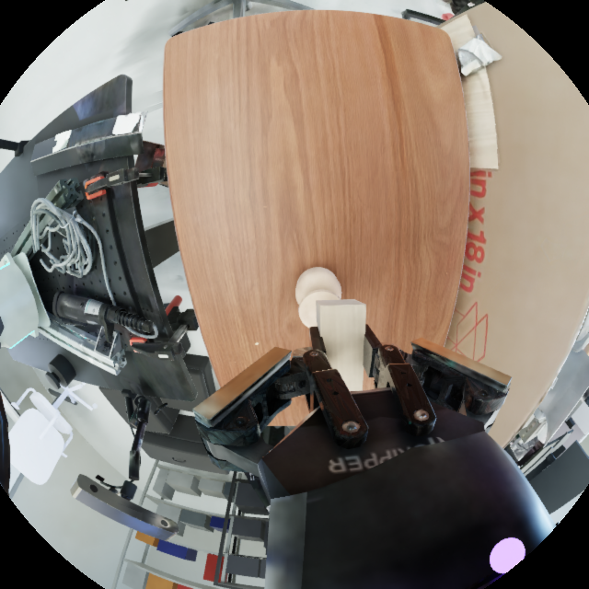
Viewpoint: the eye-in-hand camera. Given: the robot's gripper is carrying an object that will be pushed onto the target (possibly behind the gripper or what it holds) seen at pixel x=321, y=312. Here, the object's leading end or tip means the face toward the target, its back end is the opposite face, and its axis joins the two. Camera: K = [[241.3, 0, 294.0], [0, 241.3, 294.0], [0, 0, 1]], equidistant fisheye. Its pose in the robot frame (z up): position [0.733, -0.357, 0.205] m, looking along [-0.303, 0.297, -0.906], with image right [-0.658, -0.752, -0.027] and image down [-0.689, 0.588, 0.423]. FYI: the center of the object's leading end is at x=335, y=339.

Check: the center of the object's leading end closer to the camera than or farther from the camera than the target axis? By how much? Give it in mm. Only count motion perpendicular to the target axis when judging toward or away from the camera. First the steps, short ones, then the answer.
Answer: Leading end at x=335, y=339, target at x=321, y=312
Gap along the axis ≈ 40.5 mm
Pushed straight on, it lands at x=330, y=313
Its miss has a component of 2.6 px farther from the camera
Scale that way ≈ 0.97 px/mm
Offset = 2.6 / 0.97 = 2.7 mm
=> Farther, 2.7 mm
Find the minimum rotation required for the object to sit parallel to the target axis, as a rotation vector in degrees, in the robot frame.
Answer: [-13, -14, 0]
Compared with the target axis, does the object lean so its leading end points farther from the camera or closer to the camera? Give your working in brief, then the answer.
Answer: Leading end at x=335, y=339
20 mm back along its center line: x=340, y=347
If it were straight, that would be at x=339, y=356
The difference has a component of 7.2 px closer to the camera
At about 1.12 px/mm, that's 7.2 / 1.12 = 6.4 mm
Its back end leans asin(6.4 / 20) = 19° that way, so its leading end points farther from the camera
=> Farther
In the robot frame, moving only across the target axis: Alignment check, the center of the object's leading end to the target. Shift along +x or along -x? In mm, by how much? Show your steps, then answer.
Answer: Move right ≈ -7.7 mm, along [-0.48, -0.88, 0.00]
Move farther from the camera ≈ -2.7 mm, along [-0.88, 0.48, 0.00]
x: -7.7 × -0.48 + -2.7 × -0.88 = 6.1 mm
=> +x, 6.1 mm
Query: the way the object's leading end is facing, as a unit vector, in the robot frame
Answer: [-0.24, 0.22, -0.94]
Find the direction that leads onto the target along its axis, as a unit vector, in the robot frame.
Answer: [0.00, 0.00, -1.00]
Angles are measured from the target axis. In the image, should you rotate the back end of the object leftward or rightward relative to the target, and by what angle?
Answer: Leftward, 5°
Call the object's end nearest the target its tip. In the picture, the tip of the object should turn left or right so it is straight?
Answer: right
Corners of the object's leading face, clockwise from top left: x=315, y=300, x=355, y=299, x=353, y=374, x=316, y=376
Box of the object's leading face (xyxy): [315, 299, 355, 376]
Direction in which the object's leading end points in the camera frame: [0.01, -0.10, 0.99]
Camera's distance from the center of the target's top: 21.6 cm
